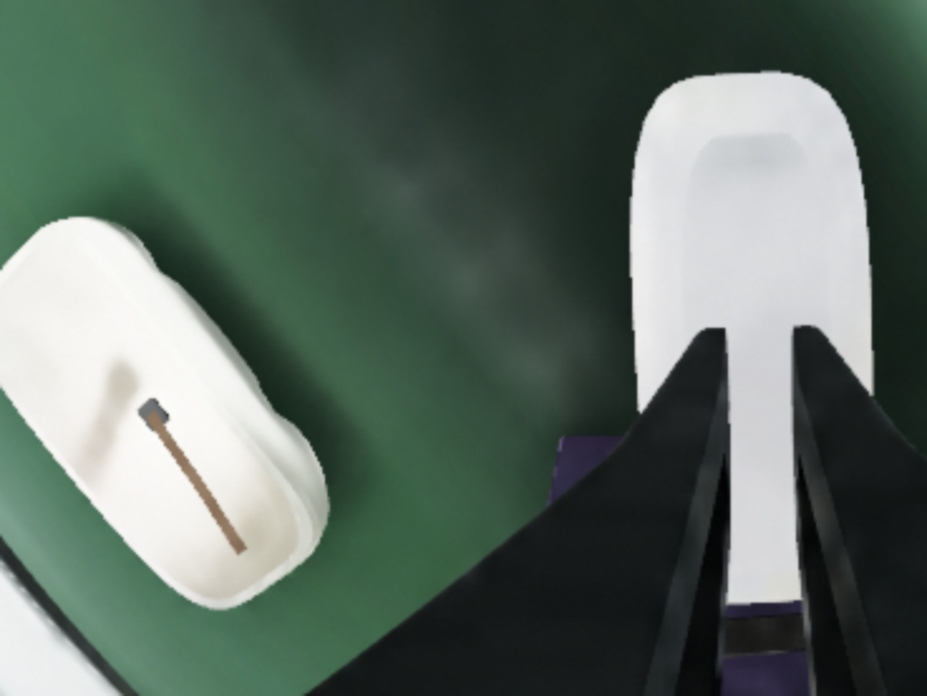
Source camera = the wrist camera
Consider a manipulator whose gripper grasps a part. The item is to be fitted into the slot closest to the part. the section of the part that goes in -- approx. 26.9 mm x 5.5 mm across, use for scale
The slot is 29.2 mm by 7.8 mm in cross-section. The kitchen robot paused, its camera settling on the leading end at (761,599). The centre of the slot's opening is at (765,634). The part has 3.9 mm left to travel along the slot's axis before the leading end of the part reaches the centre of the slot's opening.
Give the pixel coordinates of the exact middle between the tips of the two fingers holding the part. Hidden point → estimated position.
(759,366)
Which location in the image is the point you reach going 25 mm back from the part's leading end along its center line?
(756,429)
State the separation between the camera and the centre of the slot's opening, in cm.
13.4 cm
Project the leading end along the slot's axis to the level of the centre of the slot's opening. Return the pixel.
(761,621)
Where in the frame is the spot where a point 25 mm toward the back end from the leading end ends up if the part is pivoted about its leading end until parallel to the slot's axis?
(758,434)
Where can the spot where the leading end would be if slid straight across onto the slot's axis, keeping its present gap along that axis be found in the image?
(765,611)
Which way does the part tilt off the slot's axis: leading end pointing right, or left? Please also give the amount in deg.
Right, 0.7°
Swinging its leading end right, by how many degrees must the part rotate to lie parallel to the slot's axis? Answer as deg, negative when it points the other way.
-0.7
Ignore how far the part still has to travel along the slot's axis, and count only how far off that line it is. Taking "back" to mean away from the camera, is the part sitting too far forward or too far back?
too far back
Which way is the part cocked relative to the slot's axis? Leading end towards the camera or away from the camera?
Towards
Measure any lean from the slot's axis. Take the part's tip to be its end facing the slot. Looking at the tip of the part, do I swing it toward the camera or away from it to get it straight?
Away
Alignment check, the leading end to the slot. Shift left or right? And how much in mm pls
Right, 0.5 mm
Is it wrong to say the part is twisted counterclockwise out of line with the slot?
Yes
